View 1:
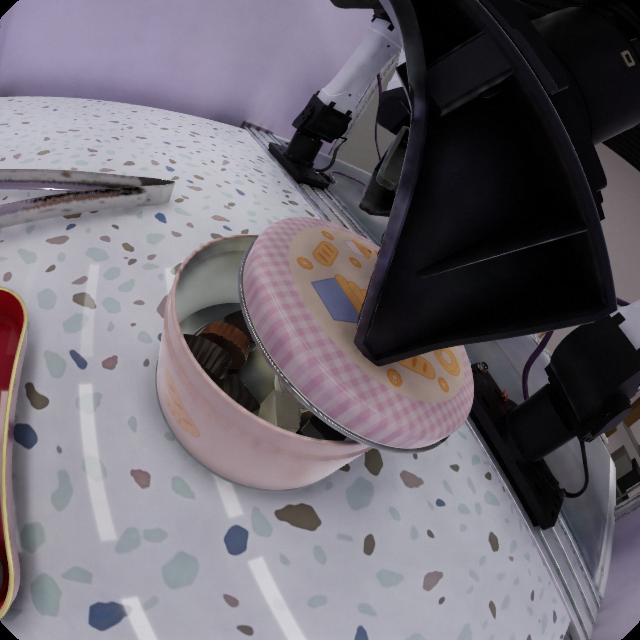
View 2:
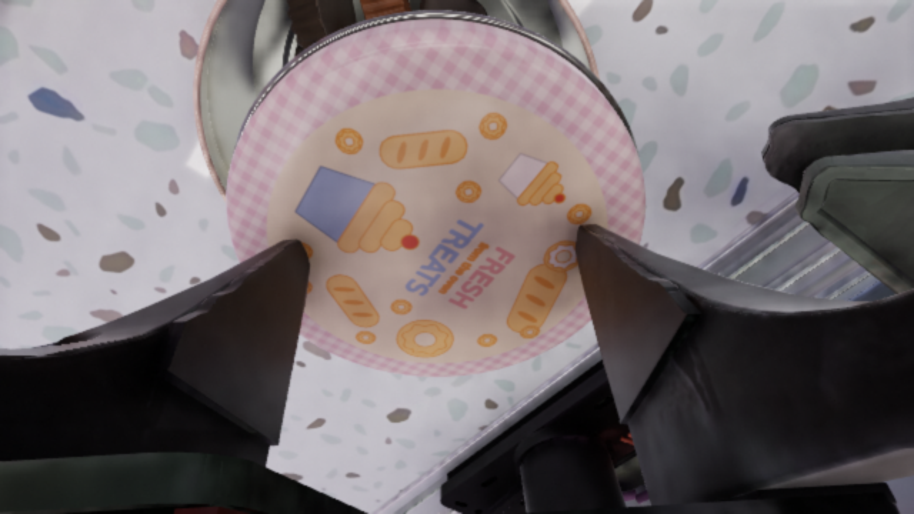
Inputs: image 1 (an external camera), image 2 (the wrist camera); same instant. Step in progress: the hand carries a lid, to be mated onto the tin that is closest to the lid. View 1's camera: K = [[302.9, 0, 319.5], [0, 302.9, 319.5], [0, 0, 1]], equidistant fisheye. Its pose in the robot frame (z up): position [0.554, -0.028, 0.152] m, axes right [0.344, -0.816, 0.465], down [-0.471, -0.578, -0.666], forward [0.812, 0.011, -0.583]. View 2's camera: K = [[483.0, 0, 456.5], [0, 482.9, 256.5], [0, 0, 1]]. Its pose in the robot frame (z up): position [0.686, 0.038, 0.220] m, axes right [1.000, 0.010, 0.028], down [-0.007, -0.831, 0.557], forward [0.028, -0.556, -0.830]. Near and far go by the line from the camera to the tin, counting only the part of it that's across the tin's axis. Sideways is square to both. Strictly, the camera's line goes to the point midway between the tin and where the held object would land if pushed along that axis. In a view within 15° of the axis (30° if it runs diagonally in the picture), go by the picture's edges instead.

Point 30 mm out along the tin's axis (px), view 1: (343, 267)
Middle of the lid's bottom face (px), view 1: (368, 322)
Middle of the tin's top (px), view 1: (311, 314)
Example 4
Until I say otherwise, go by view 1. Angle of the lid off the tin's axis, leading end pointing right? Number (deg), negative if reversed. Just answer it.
-4
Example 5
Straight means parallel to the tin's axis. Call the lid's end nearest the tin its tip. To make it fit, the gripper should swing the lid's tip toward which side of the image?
Right
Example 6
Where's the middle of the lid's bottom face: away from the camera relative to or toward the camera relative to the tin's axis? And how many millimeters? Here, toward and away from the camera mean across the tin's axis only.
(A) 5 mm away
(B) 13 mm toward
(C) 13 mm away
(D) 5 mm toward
C
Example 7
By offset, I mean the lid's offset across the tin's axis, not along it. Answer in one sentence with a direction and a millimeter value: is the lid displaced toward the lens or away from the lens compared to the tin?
It is displaced 13 mm away from the lens.
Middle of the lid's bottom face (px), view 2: (439, 227)
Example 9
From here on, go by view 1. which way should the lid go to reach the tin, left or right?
left
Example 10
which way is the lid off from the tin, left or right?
right
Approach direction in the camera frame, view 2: [-0.03, -0.56, 0.83]
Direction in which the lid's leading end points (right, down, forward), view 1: [-0.53, 0.62, 0.58]
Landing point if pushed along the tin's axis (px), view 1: (360, 331)
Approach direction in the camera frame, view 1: [-0.46, 0.67, 0.58]
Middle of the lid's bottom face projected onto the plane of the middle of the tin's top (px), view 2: (439, 216)
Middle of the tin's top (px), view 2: (402, 150)
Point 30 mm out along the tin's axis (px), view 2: (395, 189)
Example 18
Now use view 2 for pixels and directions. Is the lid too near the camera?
No
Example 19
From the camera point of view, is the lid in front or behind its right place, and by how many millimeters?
Behind, 24 mm
